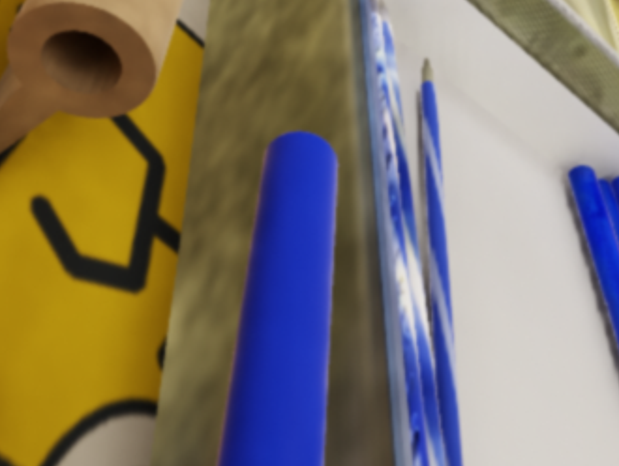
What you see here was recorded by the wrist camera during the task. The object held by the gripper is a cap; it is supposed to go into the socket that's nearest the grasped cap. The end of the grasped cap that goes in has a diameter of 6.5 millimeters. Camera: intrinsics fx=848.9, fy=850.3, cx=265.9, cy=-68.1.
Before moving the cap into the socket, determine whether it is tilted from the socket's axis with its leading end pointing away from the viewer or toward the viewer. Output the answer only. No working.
away
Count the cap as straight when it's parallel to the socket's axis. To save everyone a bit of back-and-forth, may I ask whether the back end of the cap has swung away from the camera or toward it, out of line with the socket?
Toward
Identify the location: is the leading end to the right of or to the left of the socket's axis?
right
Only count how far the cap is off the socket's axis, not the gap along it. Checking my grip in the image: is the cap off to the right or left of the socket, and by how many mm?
Right, 21.8 mm
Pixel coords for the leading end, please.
(300, 157)
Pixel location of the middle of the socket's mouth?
(81, 62)
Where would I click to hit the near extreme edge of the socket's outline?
(86, 32)
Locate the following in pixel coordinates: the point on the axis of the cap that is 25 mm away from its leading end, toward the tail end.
(272, 441)
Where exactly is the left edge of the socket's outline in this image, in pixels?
(40, 52)
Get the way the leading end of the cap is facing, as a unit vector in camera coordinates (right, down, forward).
[0.11, -0.48, 0.87]
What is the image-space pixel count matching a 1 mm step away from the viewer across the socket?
7.5
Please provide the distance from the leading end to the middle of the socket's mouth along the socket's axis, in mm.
7.3 mm
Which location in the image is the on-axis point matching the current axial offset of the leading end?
(56, 117)
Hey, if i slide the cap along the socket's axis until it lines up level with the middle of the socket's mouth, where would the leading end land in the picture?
(307, 98)
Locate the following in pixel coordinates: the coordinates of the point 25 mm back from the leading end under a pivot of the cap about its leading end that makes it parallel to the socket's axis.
(269, 455)
